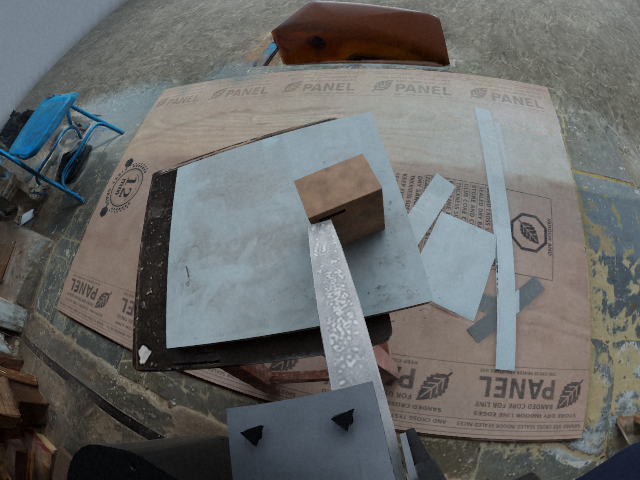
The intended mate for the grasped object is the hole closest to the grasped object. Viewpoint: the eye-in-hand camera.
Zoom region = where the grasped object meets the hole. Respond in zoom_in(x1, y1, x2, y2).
zoom_in(230, 180, 370, 320)
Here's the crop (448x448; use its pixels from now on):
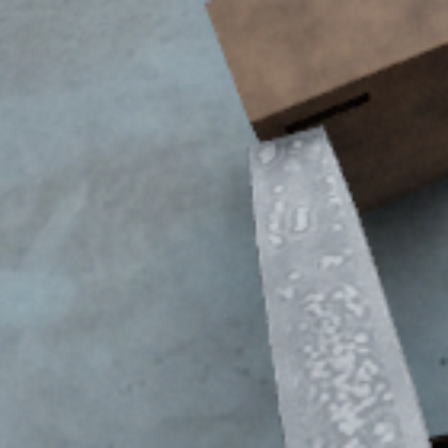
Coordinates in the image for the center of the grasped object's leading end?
(286, 140)
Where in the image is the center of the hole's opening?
(327, 113)
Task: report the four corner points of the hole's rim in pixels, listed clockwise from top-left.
(283, 127), (368, 92), (370, 100), (286, 135)
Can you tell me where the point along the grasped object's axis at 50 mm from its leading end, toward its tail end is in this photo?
(323, 297)
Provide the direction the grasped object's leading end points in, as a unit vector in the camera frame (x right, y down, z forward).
[-0.16, -0.69, 0.70]
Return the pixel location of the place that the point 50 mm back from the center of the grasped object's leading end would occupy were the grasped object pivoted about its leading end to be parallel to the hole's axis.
(358, 320)
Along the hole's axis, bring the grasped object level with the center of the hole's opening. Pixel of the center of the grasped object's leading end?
(282, 129)
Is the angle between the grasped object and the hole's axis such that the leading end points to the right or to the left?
right
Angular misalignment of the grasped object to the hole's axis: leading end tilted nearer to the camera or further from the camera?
further
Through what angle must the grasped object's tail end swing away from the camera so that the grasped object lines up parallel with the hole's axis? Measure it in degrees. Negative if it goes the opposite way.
17
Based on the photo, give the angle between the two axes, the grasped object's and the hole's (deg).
18°
